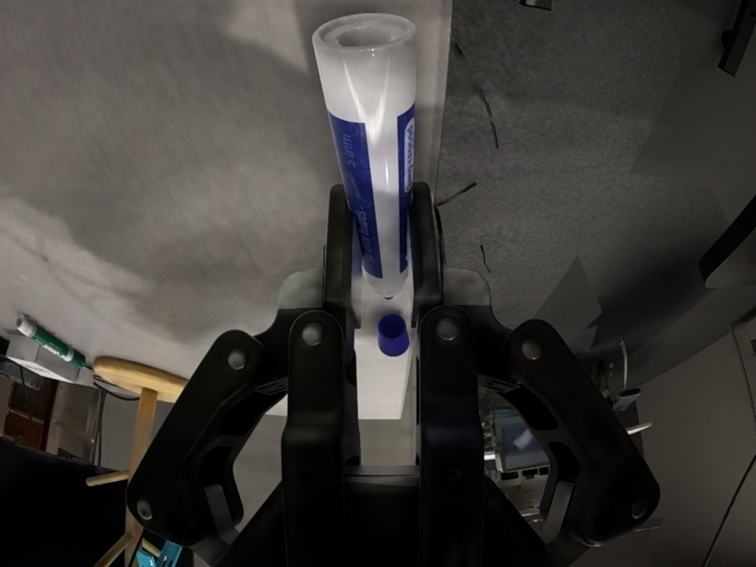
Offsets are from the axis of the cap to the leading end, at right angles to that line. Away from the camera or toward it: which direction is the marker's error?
Toward the camera.

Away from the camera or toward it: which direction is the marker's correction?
Away from the camera.

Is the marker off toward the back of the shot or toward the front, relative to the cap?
Toward the front

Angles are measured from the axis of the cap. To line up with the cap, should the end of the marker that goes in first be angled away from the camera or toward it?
toward

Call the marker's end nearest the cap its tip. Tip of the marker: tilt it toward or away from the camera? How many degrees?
Toward, 6°

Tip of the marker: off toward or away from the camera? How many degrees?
Away, 6°
